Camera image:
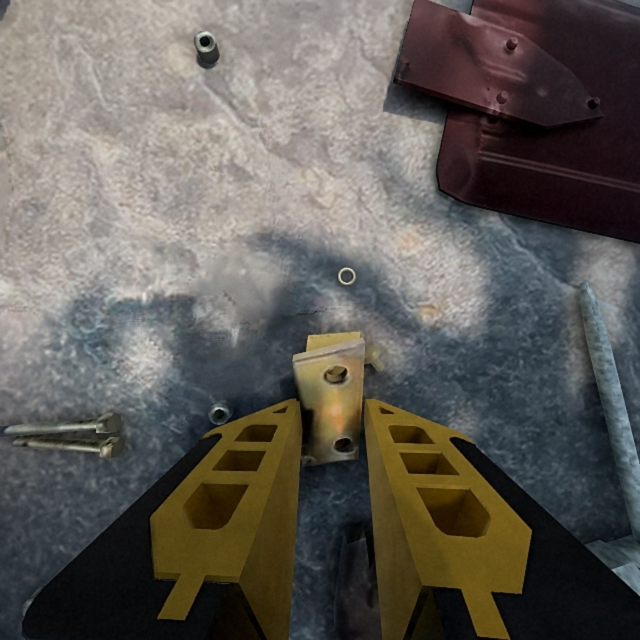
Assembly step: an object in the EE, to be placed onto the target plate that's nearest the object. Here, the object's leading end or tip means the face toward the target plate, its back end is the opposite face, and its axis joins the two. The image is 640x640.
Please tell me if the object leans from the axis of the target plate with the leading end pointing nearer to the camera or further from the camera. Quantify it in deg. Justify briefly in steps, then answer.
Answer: Leading end at [328, 408]
10 mm back along its center line: [329, 428]
If it were straight, that would be at [330, 419]
The difference has a component of 10.3 px further from the camera
At about 2.54 px/mm, that's 10.3 / 2.54 = 4.1 mm
Its back end leans asin(4.1 / 10) = 24° that way, so its leading end points nearer to the camera
Answer: nearer, 24 degrees
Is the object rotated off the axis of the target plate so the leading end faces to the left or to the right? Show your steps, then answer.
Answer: Leading end at [328, 408]
10 mm back along its center line: [329, 428]
If it were straight, that would be at [330, 419]
The difference has a component of 2.4 px to the left
At about 2.56 px/mm, that's 2.4 / 2.56 = 0.9 mm
Its back end leans asin(0.9 / 10) = 5° that way, so its leading end points to the right
Answer: right
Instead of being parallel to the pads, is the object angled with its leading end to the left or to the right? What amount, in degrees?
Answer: Hard to tell from this view: somewhere between 8 degrees left and 20 degrees right. A closer look or another angle would help.
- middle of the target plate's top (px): [326, 396]
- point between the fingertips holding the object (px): [333, 405]
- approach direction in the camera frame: [-0.04, -0.01, 1.00]
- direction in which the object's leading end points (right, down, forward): [-0.02, -0.42, 0.91]
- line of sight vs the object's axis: 48 degrees
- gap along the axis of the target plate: 15.3 mm
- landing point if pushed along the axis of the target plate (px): [325, 395]
